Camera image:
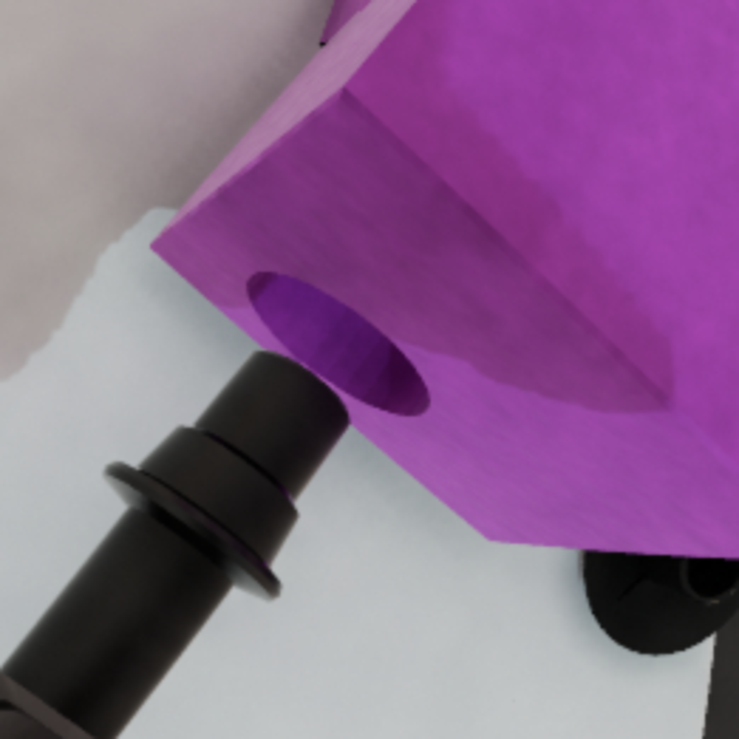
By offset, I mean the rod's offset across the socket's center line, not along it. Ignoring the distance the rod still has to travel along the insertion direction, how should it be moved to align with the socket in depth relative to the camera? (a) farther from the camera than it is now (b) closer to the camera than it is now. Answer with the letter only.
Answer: a
